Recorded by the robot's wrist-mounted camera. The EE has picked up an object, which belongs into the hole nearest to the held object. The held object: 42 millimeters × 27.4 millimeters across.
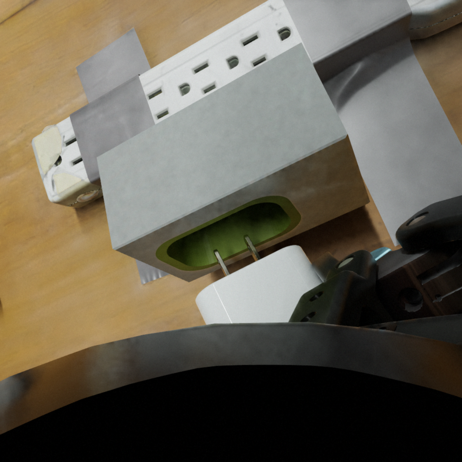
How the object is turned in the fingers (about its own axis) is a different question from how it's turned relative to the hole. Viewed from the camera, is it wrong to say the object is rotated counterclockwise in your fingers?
Yes
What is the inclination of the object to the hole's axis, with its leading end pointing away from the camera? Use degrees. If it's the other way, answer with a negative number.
1.1
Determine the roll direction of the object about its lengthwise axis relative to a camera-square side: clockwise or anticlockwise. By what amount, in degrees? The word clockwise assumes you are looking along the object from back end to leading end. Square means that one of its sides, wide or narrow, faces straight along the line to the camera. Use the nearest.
6.8 deg clockwise
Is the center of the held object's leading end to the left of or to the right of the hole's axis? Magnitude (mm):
0.6 mm left
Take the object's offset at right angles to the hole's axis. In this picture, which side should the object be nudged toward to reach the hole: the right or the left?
It should be nudged toward the right.
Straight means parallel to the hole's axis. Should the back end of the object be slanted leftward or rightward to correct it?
It should be slanted leftward.
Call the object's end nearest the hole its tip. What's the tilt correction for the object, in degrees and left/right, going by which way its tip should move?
10.7° right
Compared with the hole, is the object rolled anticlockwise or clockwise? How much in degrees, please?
19.2 deg clockwise
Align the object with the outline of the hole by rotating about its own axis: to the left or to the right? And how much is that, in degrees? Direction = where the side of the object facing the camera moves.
19.2 deg left
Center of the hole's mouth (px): (229, 237)
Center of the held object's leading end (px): (230, 244)
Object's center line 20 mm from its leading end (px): (254, 288)
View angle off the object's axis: 65.2 deg
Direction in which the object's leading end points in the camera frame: [-0.44, -0.78, 0.44]
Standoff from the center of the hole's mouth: 2.7 mm
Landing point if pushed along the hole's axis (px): (228, 237)
